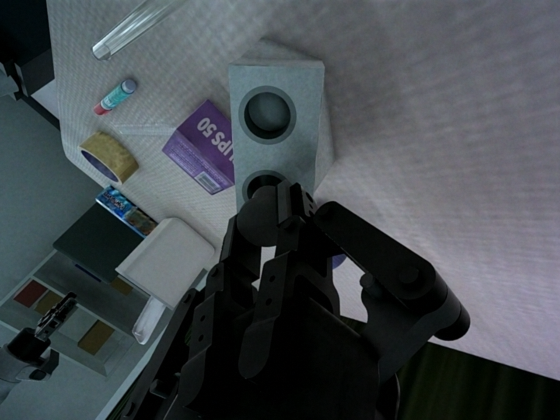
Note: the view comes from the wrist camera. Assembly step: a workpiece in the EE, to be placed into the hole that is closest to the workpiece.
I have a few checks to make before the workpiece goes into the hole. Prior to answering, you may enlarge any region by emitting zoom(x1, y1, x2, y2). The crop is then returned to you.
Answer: zoom(210, 170, 310, 270)
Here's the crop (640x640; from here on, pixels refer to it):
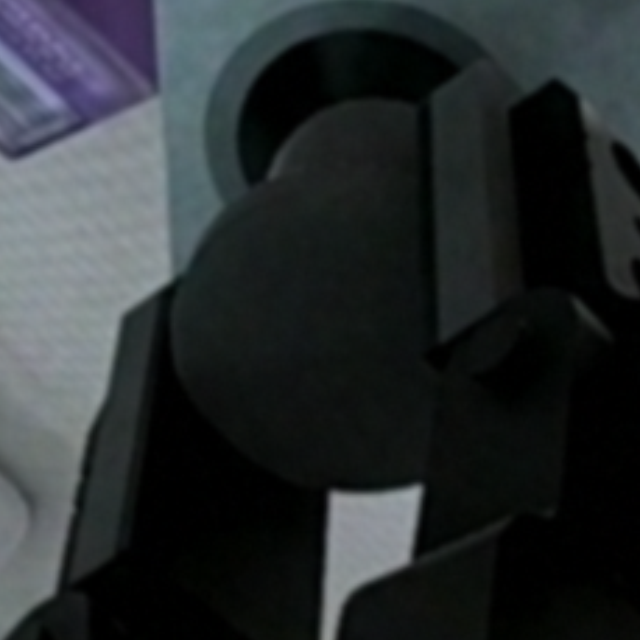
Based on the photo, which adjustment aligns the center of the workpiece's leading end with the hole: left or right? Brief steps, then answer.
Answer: Leading end at (381,194), hole at (365,148)
Gap along the axis ≈ 8.1 mm
Pushed straight in, it lands at (389,154)
Its miss has a component of 24.3 px right
Scale that way ≈ 10.1 px/mm
Offset = 24.3 / 10.1 = 2.4 mm
Answer: left
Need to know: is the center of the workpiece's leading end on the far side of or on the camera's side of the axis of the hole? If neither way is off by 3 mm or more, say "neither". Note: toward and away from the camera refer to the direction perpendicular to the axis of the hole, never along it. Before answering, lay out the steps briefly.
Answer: Leading end at (381,194), hole at (365,148)
Gap along the axis ≈ 8.1 mm
Pushed straight in, it lands at (389,154)
Its miss has a component of 0.7 px away from the camera
Scale that way ≈ 8.89 px/mm
Offset = 0.7 / 8.89 = 0.1 mm
Answer: neither
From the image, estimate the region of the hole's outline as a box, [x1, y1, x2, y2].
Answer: [235, 29, 495, 259]
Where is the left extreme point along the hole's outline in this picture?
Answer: (237,121)
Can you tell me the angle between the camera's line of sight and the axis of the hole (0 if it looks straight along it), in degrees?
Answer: 29
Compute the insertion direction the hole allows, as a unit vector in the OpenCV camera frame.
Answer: [0.07, -0.52, 0.85]
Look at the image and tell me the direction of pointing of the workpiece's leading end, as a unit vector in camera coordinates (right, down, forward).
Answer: [0.07, -0.51, 0.86]
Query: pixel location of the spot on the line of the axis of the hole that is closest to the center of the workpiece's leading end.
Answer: (356,188)
